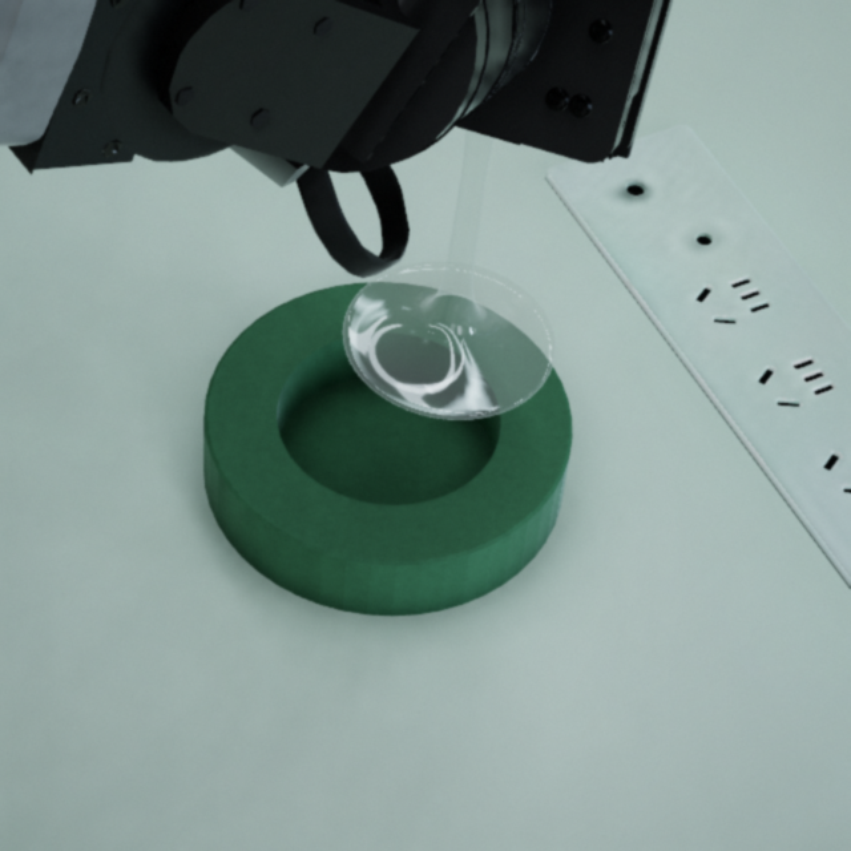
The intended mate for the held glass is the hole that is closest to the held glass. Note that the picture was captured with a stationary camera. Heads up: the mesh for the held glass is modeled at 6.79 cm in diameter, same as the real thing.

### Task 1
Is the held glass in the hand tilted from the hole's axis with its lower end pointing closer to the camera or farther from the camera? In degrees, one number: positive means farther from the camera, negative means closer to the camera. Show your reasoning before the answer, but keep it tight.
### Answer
If it were straight, the held glass would be seen about 42° from end-on
It's seen about 44° from end-on
Its upper end leans 44 - 42 = 2° farther from the camera, so its lower end points closer to the camera
Answer: -2
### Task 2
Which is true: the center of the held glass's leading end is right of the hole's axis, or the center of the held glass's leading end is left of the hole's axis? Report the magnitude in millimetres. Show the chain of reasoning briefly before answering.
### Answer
Lower end at (448, 342), hole at (389, 416)
Gap along the axis ≈ 37.0 mm
Pushed straight in, it lands at (440, 417)
Its miss has a component of 51.0 px right
Scale that way ≈ 3.05 px/mm
Offset = 51.0 / 3.05 = 16.7 mm
Answer: 16.7 mm right
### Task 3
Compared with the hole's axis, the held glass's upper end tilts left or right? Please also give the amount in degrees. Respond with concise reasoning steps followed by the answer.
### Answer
Lower end at (448, 342)
50 mm back along its center line: (466, 228)
If it were straight, that would be at (461, 233)
The difference has a component of 5.0 px right
At about 3.28 px/mm, that's 5.0 / 3.28 = 1.5 mm
Its upper end leans asin(1.5 / 50) = 2° that way, so its lower end points left
Answer: 2° right
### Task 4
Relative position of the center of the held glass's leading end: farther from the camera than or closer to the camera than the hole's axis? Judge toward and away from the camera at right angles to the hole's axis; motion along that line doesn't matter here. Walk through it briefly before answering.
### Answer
Lower end at (448, 342), hole at (389, 416)
Gap along the axis ≈ 37.0 mm
Pushed straight in, it lands at (440, 417)
Its miss has a component of 4.8 px farther from the camera
Scale that way ≈ 2.33 px/mm
Offset = 4.8 / 2.33 = 2.1 mm
Answer: Farther
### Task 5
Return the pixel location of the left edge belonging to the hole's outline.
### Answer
(277, 405)
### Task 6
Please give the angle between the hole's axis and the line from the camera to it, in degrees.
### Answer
40
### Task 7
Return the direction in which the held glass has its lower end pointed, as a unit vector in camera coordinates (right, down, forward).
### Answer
[-0.10, 0.67, 0.73]
